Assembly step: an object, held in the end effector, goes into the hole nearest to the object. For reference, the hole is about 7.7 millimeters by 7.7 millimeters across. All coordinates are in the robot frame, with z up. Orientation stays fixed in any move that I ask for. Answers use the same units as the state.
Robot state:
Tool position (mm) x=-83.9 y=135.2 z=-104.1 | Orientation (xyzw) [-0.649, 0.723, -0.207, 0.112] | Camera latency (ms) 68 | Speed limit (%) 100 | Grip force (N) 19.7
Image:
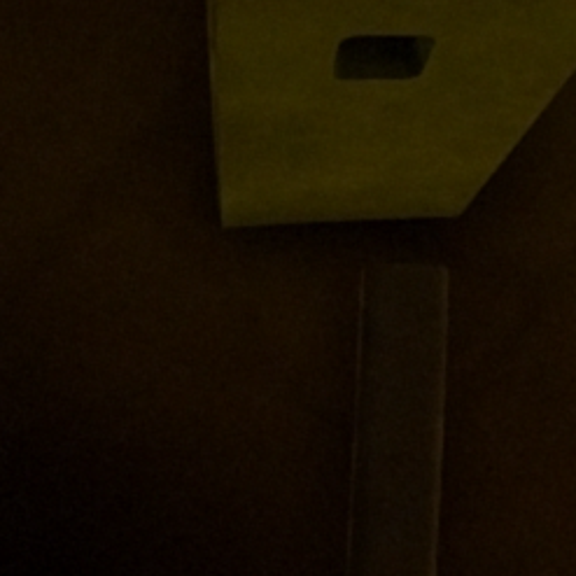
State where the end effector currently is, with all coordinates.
x=-83.9 y=135.2 z=-104.1
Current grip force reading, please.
19.7 N
